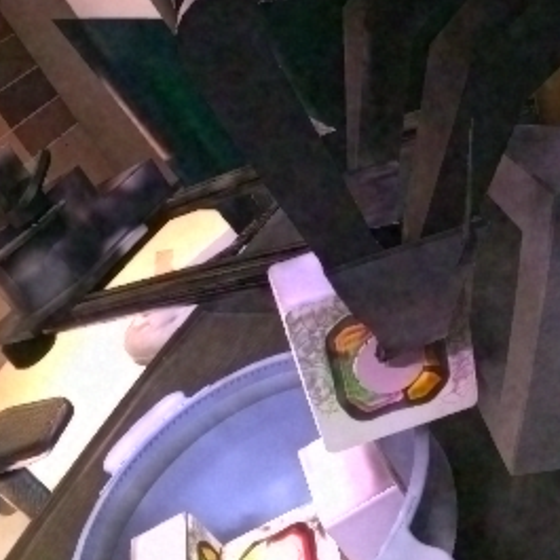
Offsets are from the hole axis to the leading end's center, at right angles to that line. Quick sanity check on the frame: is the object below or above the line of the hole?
Below
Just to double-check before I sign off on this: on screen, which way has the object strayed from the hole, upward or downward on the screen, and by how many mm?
Downward, 2.6 mm
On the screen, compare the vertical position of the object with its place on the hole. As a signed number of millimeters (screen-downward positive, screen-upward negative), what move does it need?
-2.6 mm
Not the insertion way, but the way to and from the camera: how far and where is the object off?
10.5 mm too far from the camera
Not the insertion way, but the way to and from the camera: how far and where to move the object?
10.5 mm closer to the camera
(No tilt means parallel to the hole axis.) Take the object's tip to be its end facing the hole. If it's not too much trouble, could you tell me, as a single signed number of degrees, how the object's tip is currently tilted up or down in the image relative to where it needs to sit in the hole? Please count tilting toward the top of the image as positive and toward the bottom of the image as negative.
+13°
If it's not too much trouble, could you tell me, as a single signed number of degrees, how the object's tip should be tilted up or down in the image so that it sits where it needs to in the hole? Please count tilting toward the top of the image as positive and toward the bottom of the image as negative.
-13°
